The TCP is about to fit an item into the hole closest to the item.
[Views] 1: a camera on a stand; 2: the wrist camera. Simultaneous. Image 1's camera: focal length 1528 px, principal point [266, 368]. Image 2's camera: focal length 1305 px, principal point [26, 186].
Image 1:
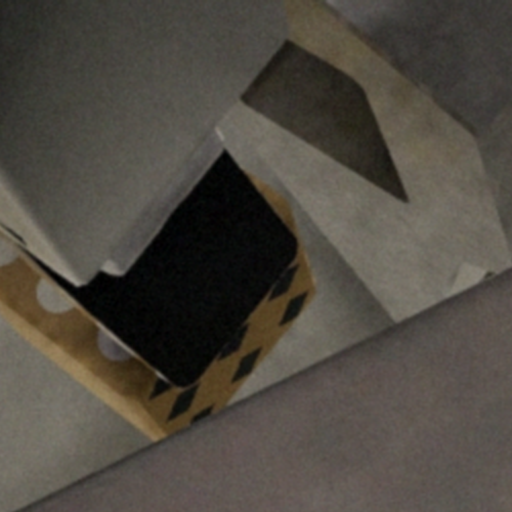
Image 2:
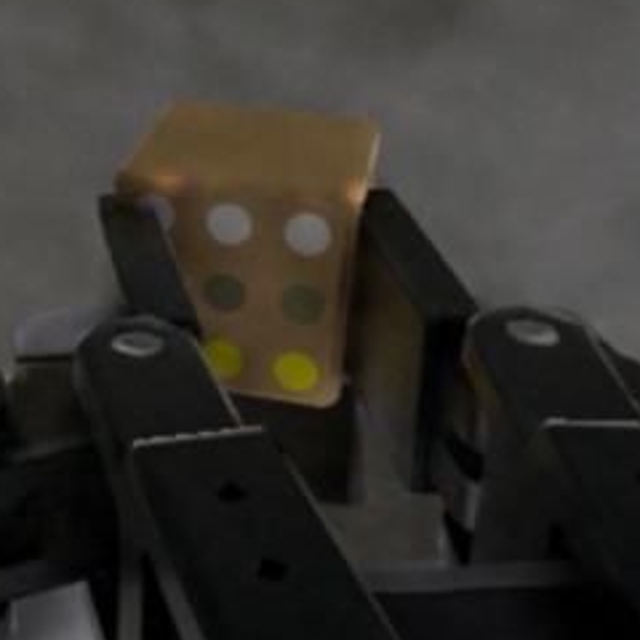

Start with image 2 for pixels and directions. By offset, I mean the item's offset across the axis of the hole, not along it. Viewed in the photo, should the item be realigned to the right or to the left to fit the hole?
Right
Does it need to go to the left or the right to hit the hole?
right
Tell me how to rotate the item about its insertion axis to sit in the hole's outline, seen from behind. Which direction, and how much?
Counterclockwise, 8 degrees
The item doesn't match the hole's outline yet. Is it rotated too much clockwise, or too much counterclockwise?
It's rotated too much clockwise.
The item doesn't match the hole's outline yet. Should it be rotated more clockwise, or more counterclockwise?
It should be rotated more counterclockwise.
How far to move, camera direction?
2 mm away from the camera.
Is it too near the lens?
Yes
